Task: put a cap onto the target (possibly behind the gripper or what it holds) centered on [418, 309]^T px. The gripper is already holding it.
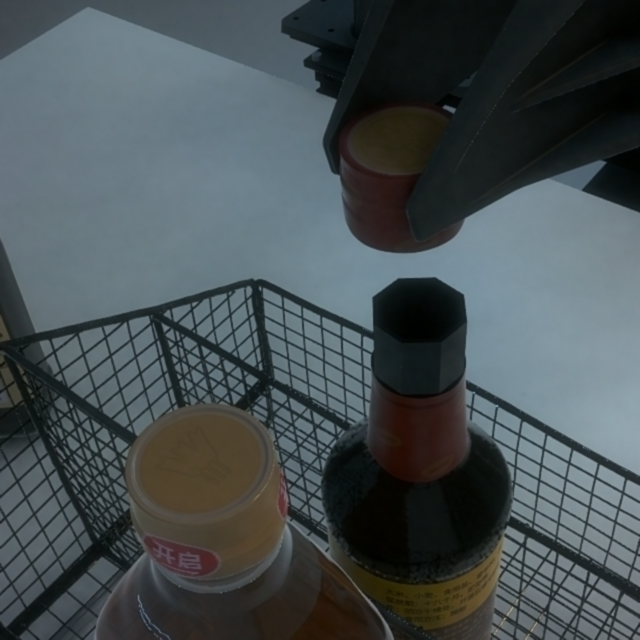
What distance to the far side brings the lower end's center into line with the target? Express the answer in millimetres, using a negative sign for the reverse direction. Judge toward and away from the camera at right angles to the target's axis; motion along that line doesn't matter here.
-8
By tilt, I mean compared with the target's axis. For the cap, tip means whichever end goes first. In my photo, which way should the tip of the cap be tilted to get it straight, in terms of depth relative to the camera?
Toward the camera
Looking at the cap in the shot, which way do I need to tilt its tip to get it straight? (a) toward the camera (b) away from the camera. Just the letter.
a
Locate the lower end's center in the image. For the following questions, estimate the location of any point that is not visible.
(405, 215)
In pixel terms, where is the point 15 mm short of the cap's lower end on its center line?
(404, 170)
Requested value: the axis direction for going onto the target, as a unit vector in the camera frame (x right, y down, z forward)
[0.06, 0.70, 0.71]
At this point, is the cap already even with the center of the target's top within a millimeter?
No
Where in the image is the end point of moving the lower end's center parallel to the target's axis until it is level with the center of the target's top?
(405, 288)
